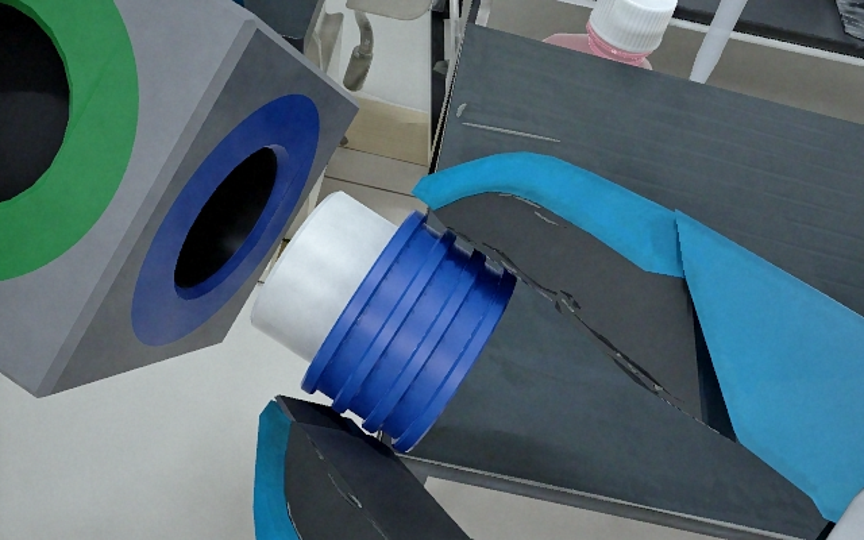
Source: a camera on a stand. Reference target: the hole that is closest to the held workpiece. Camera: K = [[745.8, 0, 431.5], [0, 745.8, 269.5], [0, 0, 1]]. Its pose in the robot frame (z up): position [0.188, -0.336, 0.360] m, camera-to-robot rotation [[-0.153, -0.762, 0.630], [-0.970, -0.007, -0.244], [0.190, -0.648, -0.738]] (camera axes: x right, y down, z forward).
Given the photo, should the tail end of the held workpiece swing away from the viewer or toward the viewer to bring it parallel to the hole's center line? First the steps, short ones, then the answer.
If it were straight, the held workpiece would be seen about 75° from end-on
It's seen about 82° from end-on
Its tail end leans 82 - 75 = 7° away from the viewer, so its leading end points toward the viewer
=> Toward
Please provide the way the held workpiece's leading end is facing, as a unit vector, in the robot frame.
[0.53, 0.82, 0.20]
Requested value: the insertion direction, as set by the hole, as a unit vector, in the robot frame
[0.59, 0.80, 0.11]
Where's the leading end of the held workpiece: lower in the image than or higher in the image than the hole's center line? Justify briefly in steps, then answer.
Leading end at [294, 256], hole at [235, 223]
Gap along the axis ≈ 13.9 mm
Pushed straight in, it lands at [237, 220]
Its miss has a component of 4.3 px toward the top of the picture
Scale that way ≈ 5.01 px/mm
Offset = 4.3 / 5.01 = 0.9 mm
=> Higher
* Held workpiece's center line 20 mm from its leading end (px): [379, 310]
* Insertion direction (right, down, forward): [-0.84, -0.53, 0.10]
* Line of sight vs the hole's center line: 70 degrees
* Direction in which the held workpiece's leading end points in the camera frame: [-0.84, -0.54, -0.02]
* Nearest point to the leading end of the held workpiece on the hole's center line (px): [292, 259]
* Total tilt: 7 degrees
